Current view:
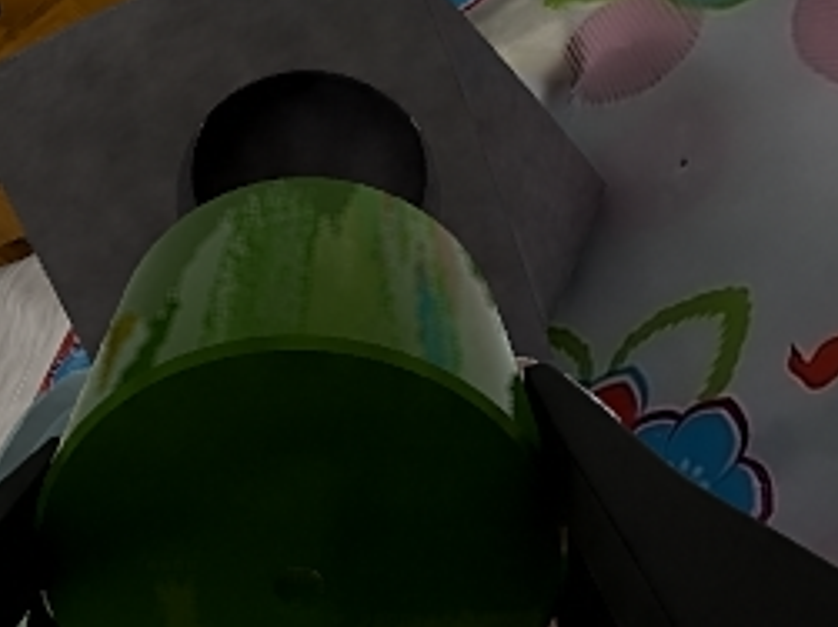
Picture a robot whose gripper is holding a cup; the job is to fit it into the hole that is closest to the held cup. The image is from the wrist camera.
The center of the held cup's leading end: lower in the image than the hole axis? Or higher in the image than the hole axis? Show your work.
Leading end at (307, 366), hole at (308, 202)
Gap along the axis ≈ 71.3 mm
Pushed straight in, it lands at (309, 235)
Its miss has a component of 32.8 px toward the bottom of the picture
Scale that way ≈ 4.87 px/mm
Offset = 32.8 / 4.87 = 6.7 mm
So: Lower
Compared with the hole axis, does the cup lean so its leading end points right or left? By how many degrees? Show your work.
Leading end at (307, 366)
30 mm back along its center line: (302, 494)
If it were straight, that would be at (305, 472)
The difference has a component of 2.6 px left
At about 9.44 px/mm, that's 2.6 / 9.44 = 0.3 mm
Its tail end leans asin(0.3 / 30) = 1° that way, so its leading end points right
So: 1° right
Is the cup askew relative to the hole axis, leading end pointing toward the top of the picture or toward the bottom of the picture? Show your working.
Leading end at (307, 366)
30 mm back along its center line: (302, 494)
If it were straight, that would be at (305, 472)
The difference has a component of 23.3 px toward the bottom of the picture
At about 8.3 px/mm, that's 23.3 / 8.3 = 2.8 mm
Its tail end leans asin(2.8 / 30) = 5° that way, so its leading end points toward the top of the picture
So: Up
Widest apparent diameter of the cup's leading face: 389 px
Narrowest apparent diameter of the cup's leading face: 345 px
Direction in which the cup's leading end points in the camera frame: [0.06, -0.54, 0.84]
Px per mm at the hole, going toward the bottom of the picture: 4.9
